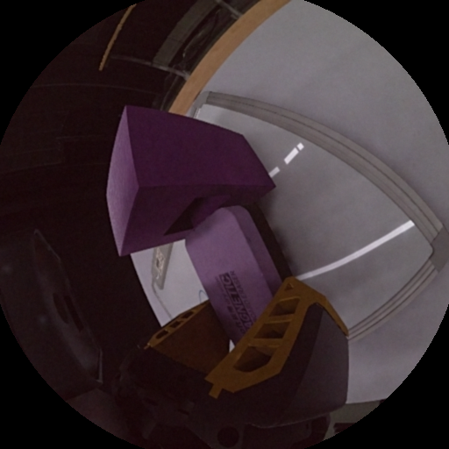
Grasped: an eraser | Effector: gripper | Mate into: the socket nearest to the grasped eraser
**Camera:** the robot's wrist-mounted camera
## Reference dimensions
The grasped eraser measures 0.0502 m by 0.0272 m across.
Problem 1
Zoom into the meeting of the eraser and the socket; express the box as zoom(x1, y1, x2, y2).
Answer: zoom(120, 160, 350, 390)
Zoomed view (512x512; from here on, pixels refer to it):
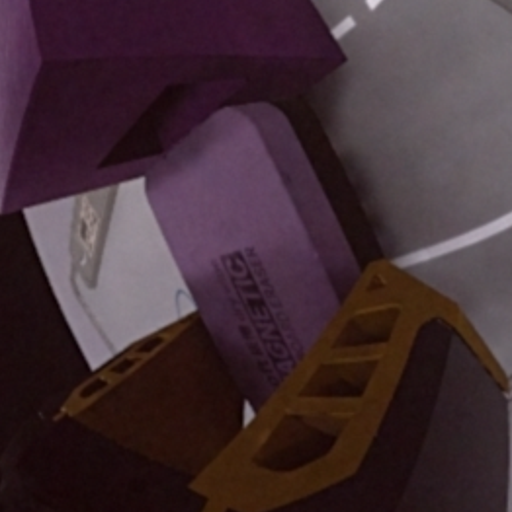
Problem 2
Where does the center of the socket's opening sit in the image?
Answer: [164, 127]
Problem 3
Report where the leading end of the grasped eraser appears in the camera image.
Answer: [212, 131]
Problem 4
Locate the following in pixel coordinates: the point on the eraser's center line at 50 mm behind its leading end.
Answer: [288, 291]
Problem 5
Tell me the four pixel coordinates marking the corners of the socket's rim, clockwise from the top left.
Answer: [168, 84], [251, 78], [163, 153], [95, 169]
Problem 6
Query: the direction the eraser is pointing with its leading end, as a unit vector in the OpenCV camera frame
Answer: [-0.42, -0.89, 0.18]
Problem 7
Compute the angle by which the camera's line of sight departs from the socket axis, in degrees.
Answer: 73°
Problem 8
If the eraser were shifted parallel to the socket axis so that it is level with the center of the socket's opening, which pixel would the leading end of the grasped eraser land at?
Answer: [202, 108]
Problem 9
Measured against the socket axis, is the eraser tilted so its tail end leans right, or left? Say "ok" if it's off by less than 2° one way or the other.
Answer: ok
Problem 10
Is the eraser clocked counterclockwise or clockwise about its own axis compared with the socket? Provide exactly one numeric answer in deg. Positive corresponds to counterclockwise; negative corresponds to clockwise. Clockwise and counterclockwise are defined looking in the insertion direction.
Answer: -2
